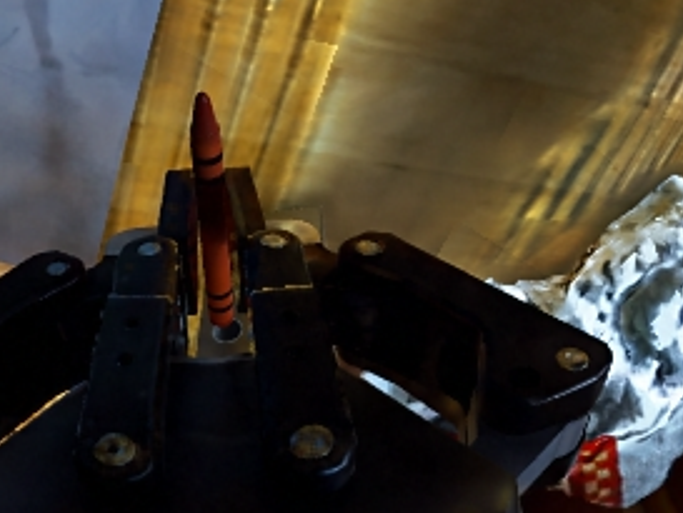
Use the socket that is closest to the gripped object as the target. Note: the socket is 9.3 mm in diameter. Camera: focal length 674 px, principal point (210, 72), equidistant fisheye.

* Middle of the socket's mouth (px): (227, 330)
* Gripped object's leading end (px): (221, 318)
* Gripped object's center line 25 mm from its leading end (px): (216, 267)
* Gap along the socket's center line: 9 mm
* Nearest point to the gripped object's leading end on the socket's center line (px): (222, 314)
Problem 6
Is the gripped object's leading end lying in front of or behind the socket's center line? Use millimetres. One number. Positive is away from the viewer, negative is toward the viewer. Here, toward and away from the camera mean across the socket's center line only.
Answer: -2
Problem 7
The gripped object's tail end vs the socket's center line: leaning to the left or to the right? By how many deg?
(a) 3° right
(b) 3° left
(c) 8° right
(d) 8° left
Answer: c
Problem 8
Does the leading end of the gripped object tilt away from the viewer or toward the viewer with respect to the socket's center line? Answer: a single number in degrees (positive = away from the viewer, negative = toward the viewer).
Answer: 3
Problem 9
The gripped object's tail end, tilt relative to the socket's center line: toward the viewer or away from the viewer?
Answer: Toward
